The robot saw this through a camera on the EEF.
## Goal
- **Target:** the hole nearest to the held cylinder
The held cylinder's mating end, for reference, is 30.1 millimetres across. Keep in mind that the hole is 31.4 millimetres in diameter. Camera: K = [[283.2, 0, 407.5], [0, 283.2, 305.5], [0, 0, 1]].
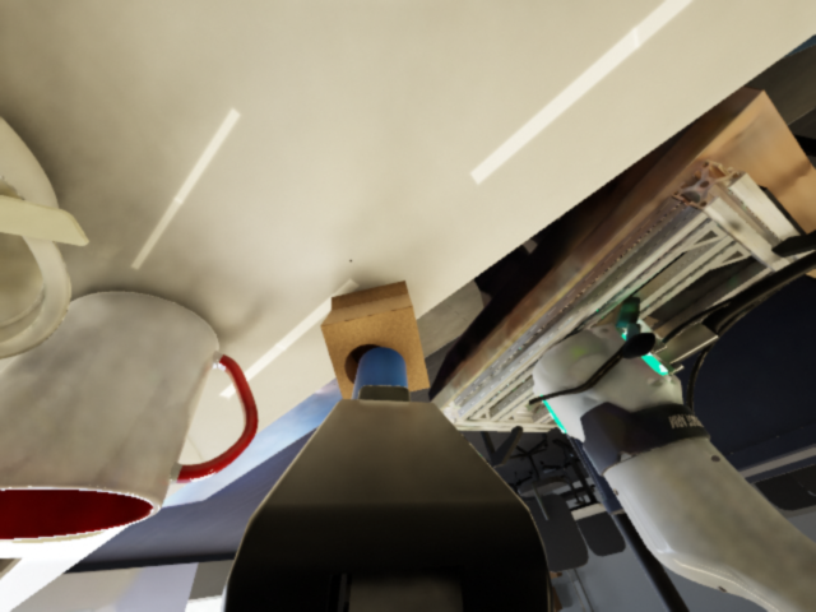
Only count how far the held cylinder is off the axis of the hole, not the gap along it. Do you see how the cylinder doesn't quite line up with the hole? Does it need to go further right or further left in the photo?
It needs to go further left.
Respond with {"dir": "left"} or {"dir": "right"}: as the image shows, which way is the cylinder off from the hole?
{"dir": "right"}
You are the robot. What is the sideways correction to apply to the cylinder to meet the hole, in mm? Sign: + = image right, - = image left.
-7.8 mm
